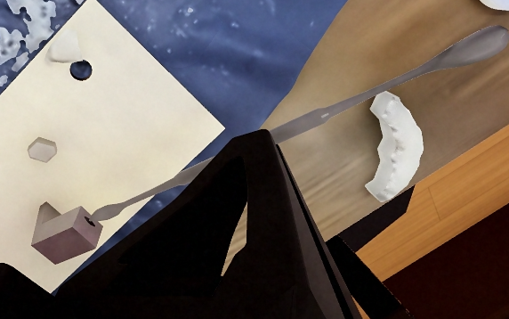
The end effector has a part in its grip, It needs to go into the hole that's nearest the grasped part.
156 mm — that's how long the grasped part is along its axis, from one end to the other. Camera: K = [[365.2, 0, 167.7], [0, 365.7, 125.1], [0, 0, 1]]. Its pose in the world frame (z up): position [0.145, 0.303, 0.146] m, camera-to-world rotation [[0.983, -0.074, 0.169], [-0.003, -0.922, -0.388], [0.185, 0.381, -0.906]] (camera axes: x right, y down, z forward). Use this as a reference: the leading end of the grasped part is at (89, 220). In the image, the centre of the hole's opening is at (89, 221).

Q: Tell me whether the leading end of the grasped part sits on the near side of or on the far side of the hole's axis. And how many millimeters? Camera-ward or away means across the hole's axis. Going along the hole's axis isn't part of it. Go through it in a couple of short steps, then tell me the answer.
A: Leading end at (89, 220), hole at (89, 221)
Gap along the axis ≈ 8.0 mm
Pushed straight in, it lands at (76, 226)
Its miss has a component of 14.1 px to the near side
Scale that way ≈ 1.51 px/mm
Offset = 14.1 / 1.51 = 9.3 mm
Final answer: 9.3 mm to the near side
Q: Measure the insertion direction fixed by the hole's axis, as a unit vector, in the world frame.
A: [-0.76, -0.55, -0.35]
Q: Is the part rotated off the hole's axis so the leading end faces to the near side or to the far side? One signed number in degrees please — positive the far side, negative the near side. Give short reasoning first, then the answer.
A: If it were straight, the part would be seen about 49° from end-on
It's seen about 49° from end-on
Its back end leans 49 - 49 = 0°
Final answer: 0
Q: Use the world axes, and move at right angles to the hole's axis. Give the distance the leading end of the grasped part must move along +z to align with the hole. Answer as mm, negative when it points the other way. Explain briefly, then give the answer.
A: Move toward the bottom of the picture ≈ 0.5 mm, along [0.30, -0.78, 0.55]
Move to the far side ≈ 9.4 mm, along [0.58, -0.31, -0.75]
z: 0.5 × 0.55 + 9.4 × -0.75 = -6.8 mm
Final answer: -6.8
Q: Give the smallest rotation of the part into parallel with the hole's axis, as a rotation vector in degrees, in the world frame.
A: [0, 0, -1]
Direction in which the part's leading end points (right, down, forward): [-0.80, 0.43, 0.41]
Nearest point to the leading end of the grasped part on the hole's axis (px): (102, 216)
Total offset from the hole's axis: 9.4 mm
